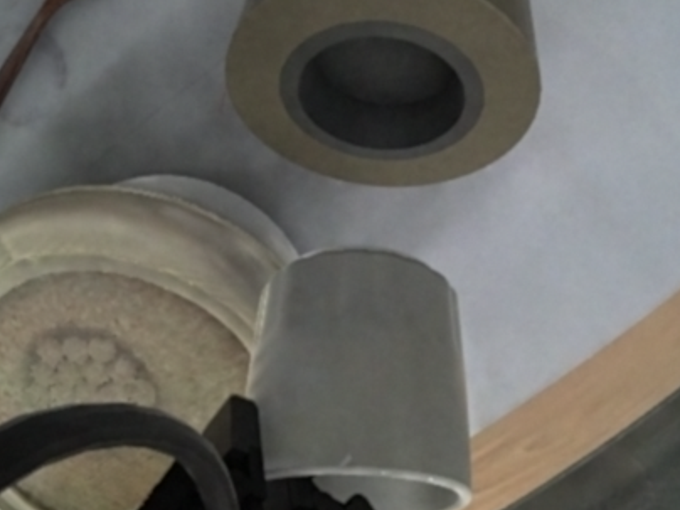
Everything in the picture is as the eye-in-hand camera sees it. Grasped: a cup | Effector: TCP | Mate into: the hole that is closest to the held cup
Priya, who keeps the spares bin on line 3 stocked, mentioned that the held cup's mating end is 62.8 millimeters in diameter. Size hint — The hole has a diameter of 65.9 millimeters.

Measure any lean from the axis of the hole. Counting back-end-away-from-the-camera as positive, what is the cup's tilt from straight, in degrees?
-8.9 degrees
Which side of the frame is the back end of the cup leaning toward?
Right
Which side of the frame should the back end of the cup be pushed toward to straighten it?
Left
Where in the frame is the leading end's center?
(360, 295)
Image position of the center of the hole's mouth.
(380, 98)
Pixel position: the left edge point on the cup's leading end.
(274, 289)
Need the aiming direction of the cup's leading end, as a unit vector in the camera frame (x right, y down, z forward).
[0.02, -0.75, 0.66]
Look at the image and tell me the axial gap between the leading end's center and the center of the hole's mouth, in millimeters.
83 mm
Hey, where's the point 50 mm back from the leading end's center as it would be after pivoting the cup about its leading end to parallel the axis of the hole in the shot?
(345, 451)
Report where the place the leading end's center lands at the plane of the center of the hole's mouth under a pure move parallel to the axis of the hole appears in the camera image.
(380, 99)
